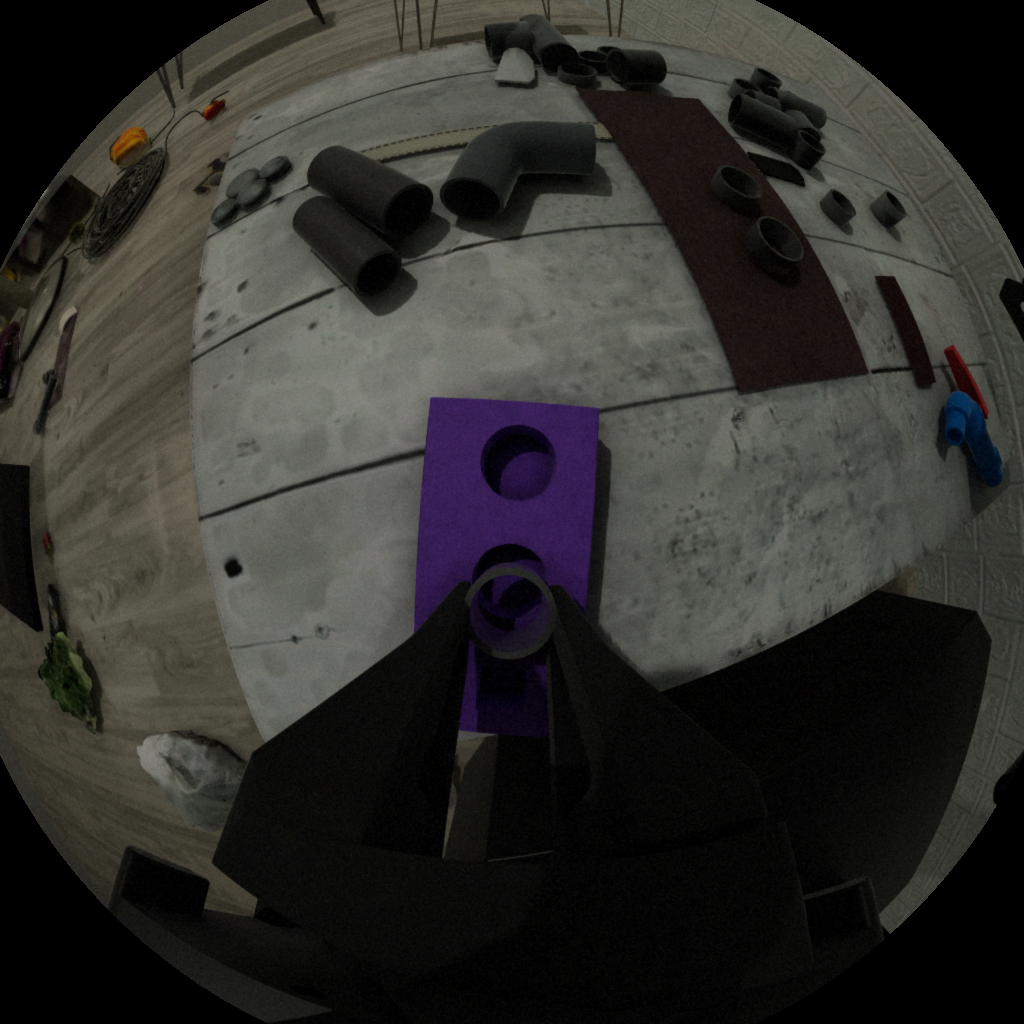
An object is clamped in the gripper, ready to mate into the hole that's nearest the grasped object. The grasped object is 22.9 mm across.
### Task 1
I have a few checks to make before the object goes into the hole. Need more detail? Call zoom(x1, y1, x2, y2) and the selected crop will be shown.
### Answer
zoom(410, 520, 600, 710)
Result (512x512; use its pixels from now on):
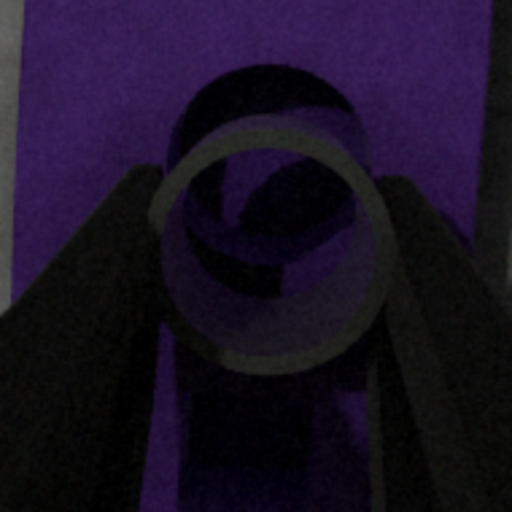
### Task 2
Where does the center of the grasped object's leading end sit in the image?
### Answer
(269, 215)
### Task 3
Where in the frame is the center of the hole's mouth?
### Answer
(268, 166)
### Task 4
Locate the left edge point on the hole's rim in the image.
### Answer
(166, 165)
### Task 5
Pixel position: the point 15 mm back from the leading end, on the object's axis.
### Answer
(268, 237)
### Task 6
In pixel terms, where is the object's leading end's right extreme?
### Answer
(371, 214)
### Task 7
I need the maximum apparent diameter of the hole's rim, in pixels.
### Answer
205 px
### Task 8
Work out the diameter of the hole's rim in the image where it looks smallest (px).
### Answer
200 px
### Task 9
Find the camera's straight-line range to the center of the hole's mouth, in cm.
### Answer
12.2 cm
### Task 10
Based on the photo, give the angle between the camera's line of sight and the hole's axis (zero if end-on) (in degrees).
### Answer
10°
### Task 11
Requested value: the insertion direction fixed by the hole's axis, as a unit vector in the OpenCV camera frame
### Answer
[0.02, 0.01, 1.00]
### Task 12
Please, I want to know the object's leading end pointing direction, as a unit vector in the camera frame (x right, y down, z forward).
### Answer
[0.00, 0.08, 1.00]
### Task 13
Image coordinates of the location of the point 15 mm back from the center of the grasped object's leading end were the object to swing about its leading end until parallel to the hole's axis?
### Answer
(265, 247)
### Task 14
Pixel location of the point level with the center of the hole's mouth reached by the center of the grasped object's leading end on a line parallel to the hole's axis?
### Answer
(270, 209)
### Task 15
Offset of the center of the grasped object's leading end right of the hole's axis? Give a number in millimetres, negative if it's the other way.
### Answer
+0.1
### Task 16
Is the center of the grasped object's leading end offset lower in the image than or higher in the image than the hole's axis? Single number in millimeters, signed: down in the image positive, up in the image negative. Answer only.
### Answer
+5.1
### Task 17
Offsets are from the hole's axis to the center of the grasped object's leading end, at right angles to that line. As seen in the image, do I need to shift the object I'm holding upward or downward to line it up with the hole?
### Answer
upward
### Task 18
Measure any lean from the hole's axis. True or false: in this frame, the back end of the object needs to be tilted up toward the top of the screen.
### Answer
False
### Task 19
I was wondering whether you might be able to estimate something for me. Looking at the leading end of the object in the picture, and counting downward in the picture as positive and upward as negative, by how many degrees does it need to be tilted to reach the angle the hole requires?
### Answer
-4°
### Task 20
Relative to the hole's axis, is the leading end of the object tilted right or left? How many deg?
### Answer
left, 1°
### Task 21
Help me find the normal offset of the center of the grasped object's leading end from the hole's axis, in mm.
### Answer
5.1 mm
